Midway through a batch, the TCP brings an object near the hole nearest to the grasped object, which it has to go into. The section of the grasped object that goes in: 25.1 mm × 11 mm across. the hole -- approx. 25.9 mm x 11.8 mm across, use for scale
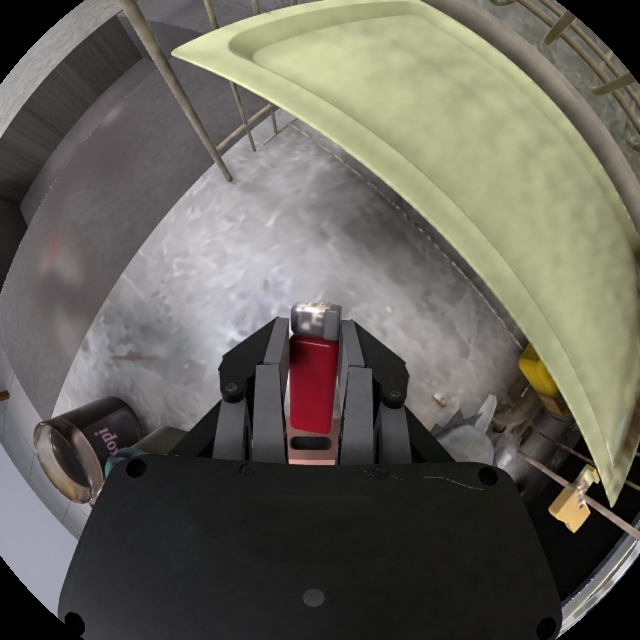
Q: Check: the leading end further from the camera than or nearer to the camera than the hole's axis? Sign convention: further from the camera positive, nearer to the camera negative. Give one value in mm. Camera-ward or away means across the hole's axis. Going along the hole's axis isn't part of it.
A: -6.4
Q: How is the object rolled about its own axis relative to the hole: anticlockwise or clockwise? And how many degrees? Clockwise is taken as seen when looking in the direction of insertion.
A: Clockwise, 14°
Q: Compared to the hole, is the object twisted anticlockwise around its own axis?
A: No
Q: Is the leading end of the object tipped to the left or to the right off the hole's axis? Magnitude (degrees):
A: Left, 1°
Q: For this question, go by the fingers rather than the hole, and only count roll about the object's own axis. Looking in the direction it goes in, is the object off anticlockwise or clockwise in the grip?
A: clockwise
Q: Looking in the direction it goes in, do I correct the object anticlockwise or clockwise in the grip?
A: anticlockwise
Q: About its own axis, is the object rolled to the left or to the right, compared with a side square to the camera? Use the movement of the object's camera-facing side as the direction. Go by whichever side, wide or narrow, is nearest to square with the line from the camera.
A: Left
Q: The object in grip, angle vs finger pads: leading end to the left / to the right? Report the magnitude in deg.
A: 0°
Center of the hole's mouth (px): [310, 443]
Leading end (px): [311, 428]
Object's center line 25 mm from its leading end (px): [312, 396]
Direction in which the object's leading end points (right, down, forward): [-0.05, 0.93, 0.37]
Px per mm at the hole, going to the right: 1.5
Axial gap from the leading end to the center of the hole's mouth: 20.7 mm
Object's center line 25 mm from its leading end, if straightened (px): [312, 396]
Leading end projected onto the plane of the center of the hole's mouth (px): [310, 450]
